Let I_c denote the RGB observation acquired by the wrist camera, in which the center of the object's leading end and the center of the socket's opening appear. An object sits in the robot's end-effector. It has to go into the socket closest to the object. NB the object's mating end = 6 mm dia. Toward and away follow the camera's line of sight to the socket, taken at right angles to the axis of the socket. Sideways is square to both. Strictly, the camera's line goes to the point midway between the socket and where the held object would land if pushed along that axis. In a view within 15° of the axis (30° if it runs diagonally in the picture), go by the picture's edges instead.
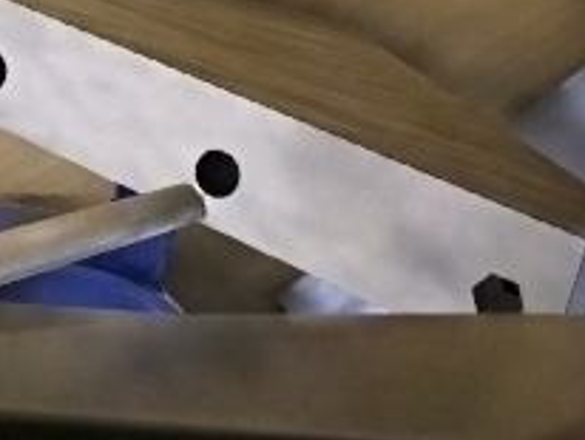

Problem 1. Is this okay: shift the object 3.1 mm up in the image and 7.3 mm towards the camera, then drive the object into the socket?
Not yet. That move goes the wrong way. Tilt the object's rear end 6.2 degrees towards the camera, pivoting on its leading end. Move the object 3.1 mm up in the image and 7.3 mm away from the camera. Then guide it straight in.
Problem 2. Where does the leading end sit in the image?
(200, 199)
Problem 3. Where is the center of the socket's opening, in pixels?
(217, 173)
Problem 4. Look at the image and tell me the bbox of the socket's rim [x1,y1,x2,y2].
[195, 149, 239, 198]
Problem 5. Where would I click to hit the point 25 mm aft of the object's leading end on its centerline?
(119, 223)
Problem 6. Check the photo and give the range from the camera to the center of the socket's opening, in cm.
25.9 cm
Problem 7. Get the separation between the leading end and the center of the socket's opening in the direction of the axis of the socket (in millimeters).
29.3
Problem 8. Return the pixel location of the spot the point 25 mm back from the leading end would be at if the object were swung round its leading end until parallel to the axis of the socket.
(136, 218)
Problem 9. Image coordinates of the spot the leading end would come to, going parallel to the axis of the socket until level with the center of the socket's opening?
(261, 180)
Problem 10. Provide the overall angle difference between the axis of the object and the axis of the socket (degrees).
6.2
